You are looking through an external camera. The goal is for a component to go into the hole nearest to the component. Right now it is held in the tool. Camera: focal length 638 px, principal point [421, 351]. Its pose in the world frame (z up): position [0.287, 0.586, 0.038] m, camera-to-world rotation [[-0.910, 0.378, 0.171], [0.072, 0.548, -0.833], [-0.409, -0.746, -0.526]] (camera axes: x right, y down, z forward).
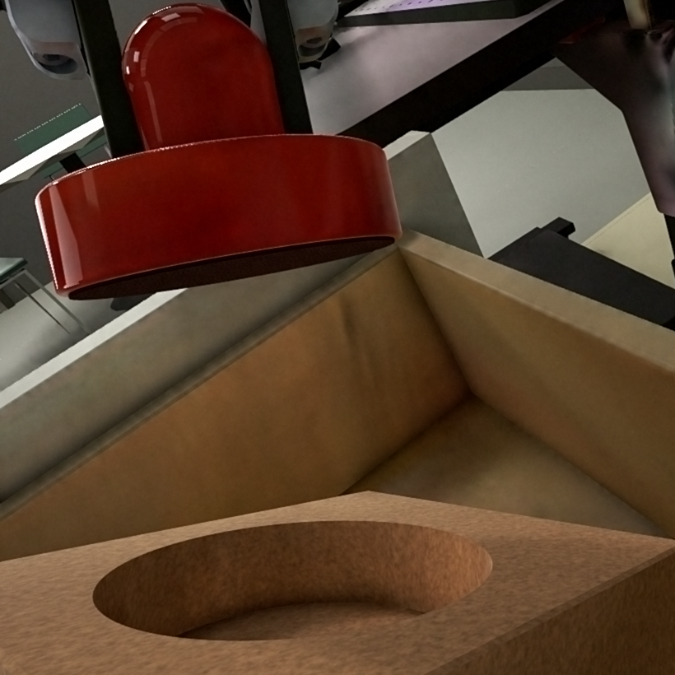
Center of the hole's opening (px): [303, 563]
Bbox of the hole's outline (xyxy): [92, 520, 491, 640]
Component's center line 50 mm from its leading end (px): [192, 45]
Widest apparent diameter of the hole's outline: 401 px
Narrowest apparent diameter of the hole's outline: 115 px
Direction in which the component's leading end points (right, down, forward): [0.19, 0.98, 0.11]
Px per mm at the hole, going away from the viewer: 1.4
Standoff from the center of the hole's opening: 62.0 mm
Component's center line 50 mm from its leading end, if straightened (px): [239, 55]
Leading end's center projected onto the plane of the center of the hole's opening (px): [245, 546]
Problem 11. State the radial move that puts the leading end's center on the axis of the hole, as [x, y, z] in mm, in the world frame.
[-17.0, 12.6, 1.9]
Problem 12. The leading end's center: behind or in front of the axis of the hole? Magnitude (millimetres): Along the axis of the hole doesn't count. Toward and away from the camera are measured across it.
Behind, 17.6 mm
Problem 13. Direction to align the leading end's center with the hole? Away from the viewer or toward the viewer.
Toward
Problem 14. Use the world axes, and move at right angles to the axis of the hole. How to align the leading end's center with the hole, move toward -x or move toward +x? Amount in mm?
-x, 17.0 mm
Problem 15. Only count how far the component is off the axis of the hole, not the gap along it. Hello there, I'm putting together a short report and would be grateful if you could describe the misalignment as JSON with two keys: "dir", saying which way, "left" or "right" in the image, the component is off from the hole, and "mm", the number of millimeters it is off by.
{"dir": "left", "mm": 11.9}
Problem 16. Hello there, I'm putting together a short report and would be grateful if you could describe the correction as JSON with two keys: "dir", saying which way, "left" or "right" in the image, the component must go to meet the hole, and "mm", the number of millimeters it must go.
{"dir": "right", "mm": 11.9}
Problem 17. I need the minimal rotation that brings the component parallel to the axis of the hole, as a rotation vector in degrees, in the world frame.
[10, -8, -2]
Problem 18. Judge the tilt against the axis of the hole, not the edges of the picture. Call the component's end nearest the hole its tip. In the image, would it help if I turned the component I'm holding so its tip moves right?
No
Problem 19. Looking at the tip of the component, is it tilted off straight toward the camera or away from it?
Away
